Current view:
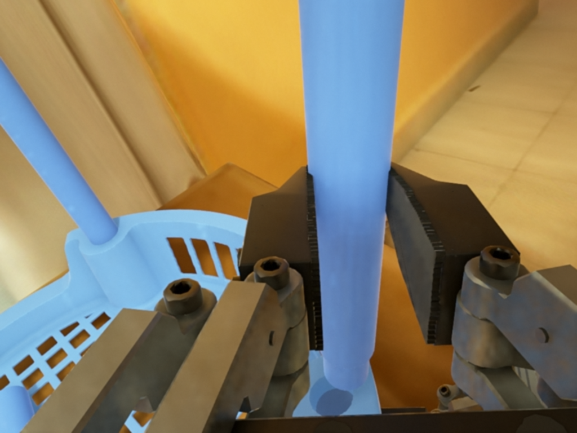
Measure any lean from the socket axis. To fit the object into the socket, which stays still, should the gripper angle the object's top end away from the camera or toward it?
Angle the top end 4 degrees away from the camera.
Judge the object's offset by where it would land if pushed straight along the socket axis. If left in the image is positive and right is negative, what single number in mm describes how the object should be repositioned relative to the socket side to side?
+9.4 mm
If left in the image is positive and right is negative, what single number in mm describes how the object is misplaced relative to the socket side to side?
-9.4 mm
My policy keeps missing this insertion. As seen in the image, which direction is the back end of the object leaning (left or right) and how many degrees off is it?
Right, 10 degrees
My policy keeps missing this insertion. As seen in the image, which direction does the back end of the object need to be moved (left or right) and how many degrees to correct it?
Left, 10 degrees
